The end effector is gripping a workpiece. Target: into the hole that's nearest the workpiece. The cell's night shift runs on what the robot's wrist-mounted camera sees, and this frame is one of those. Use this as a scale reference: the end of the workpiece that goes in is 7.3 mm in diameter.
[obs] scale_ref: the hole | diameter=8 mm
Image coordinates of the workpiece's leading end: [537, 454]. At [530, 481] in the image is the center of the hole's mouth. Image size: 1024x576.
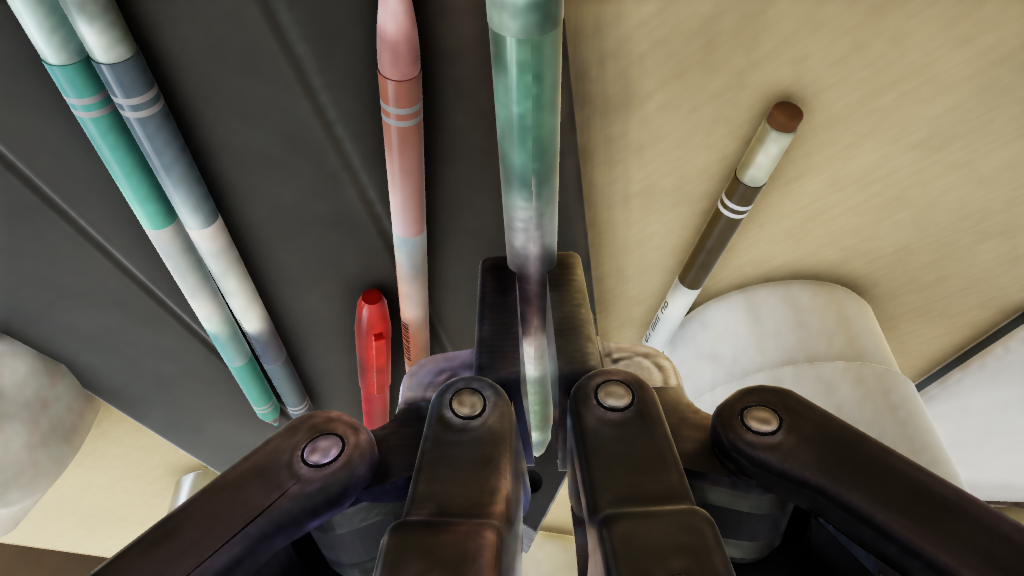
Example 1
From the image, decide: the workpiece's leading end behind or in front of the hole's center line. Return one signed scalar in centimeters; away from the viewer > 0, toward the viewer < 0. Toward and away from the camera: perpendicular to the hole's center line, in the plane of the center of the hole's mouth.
0.3
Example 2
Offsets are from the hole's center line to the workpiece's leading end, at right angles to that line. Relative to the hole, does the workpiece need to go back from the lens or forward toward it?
Forward toward the lens, 3 mm.
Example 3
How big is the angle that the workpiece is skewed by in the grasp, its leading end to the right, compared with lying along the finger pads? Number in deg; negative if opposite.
-1
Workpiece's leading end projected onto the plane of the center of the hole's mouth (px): [531, 473]
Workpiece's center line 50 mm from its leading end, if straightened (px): [559, 381]
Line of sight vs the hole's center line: 20°
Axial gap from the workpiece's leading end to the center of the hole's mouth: 1.7 cm
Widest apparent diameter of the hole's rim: 24 px
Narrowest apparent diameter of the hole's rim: 23 px
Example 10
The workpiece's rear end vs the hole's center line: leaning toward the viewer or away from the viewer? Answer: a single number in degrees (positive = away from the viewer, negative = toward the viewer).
-3
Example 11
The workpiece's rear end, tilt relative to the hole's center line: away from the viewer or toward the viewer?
Toward
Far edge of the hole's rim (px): [534, 470]
